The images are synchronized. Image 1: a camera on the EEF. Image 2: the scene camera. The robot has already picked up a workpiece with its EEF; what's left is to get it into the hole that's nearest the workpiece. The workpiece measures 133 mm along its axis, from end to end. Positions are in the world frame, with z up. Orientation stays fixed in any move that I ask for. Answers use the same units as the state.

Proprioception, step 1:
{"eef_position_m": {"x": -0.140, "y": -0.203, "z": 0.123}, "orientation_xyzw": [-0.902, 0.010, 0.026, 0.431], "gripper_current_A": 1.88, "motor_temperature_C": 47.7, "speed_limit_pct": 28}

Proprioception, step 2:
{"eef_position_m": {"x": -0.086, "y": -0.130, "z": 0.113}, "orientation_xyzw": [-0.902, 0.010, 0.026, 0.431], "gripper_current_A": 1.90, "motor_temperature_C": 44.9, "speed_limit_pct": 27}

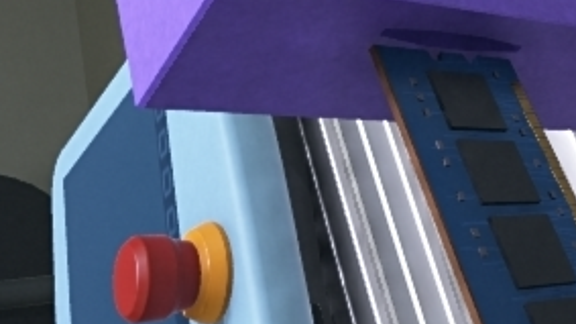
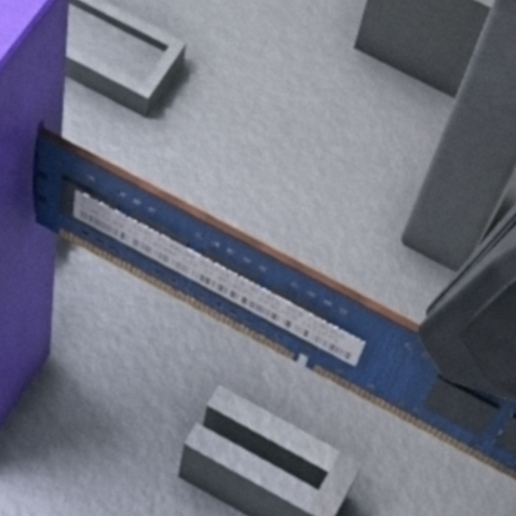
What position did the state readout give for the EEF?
{"x": -0.086, "y": -0.130, "z": 0.113}
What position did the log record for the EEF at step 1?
{"x": -0.140, "y": -0.203, "z": 0.123}
